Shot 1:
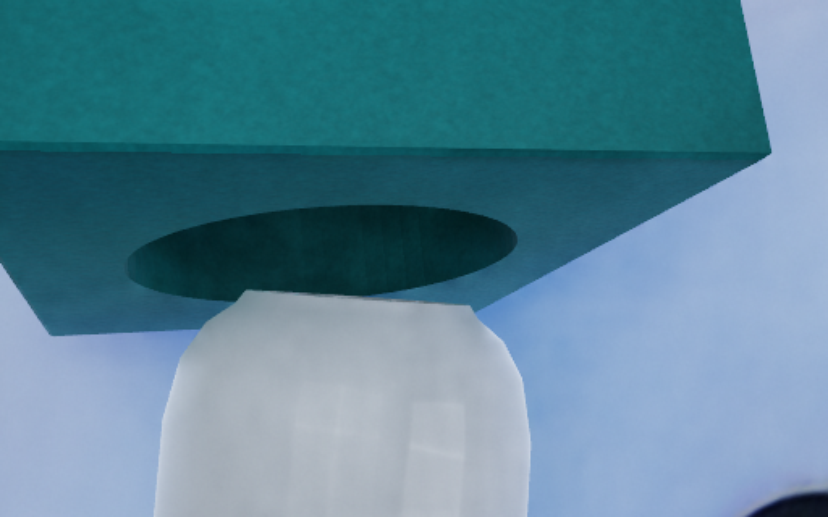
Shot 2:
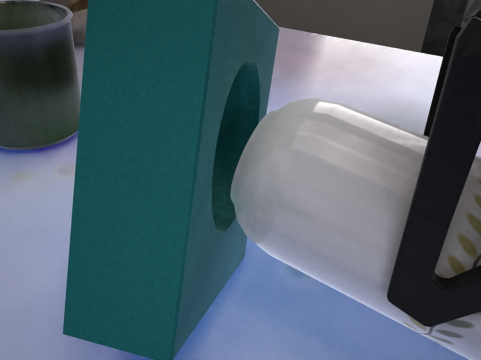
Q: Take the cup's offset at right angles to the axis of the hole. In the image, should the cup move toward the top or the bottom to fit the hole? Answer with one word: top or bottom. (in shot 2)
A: top
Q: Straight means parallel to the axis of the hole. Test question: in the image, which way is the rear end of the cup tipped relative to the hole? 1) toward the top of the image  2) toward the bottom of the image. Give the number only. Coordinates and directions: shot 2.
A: 2
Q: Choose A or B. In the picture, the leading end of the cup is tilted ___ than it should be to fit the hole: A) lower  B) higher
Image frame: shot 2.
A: B
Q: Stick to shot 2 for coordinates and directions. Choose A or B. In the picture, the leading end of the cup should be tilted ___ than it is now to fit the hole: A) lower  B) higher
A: A
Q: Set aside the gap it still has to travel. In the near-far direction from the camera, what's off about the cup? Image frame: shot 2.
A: It's too far from the camera.
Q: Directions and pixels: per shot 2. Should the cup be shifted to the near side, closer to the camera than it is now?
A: Yes
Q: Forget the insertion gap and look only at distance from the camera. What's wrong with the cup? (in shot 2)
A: Too far from the camera.
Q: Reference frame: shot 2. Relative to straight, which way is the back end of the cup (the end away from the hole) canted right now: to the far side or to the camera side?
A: Camera side
